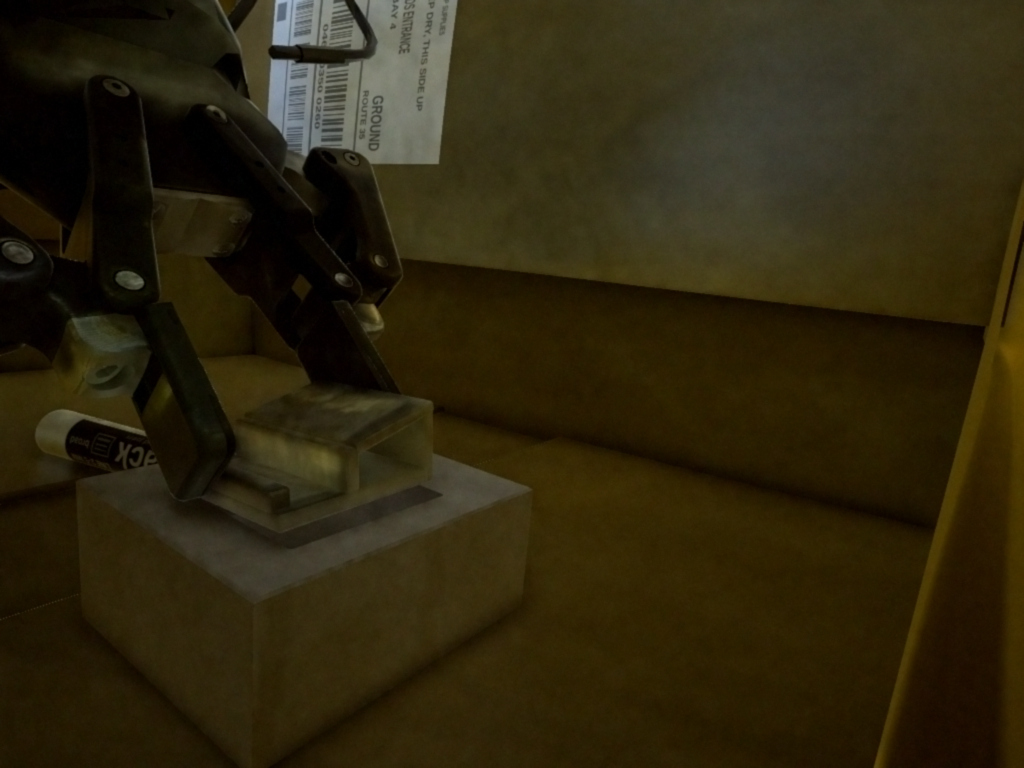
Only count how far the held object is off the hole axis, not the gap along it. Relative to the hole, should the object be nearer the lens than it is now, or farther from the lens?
Farther

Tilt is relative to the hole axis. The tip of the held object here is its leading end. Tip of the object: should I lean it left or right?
Left.

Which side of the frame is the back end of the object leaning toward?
Left

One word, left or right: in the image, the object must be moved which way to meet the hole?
right

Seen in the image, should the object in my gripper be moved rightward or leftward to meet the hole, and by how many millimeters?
Rightward, 2.1 mm

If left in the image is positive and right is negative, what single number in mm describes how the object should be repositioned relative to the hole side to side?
-2.1 mm

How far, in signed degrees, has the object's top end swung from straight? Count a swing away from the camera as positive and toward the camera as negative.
+3°
